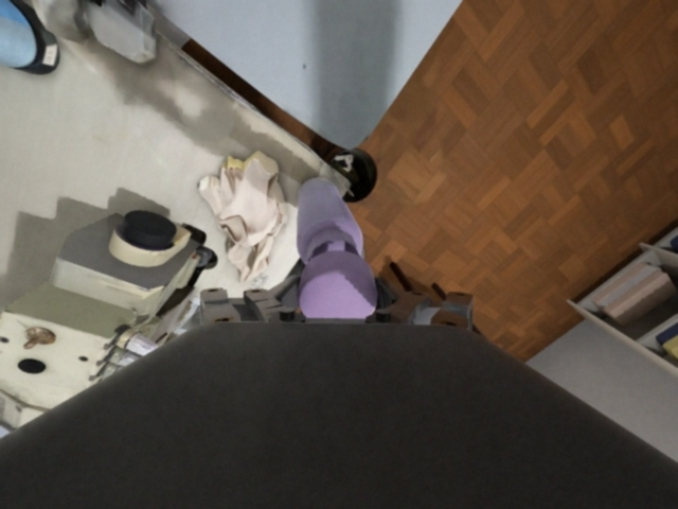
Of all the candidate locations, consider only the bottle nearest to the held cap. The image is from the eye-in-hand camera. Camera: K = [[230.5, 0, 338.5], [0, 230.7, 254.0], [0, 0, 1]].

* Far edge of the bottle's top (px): [340, 286]
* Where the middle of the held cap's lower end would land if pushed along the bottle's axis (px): [333, 262]
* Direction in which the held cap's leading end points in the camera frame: [0.00, -0.53, 0.85]
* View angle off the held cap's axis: 38°
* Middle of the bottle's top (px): [335, 264]
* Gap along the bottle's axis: 28 mm
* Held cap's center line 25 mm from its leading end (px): [337, 302]
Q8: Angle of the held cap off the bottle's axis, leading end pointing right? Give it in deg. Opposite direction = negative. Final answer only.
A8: 9
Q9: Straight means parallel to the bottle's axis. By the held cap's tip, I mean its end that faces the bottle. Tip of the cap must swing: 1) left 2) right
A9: 1
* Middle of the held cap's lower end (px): [337, 280]
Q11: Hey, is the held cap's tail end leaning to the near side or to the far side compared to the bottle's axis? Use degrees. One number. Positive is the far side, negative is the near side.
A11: 2
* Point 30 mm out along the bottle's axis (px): [340, 283]
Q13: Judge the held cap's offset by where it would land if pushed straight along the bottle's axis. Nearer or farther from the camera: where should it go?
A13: farther
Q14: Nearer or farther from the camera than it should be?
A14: nearer
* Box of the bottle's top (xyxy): [307, 239, 362, 286]
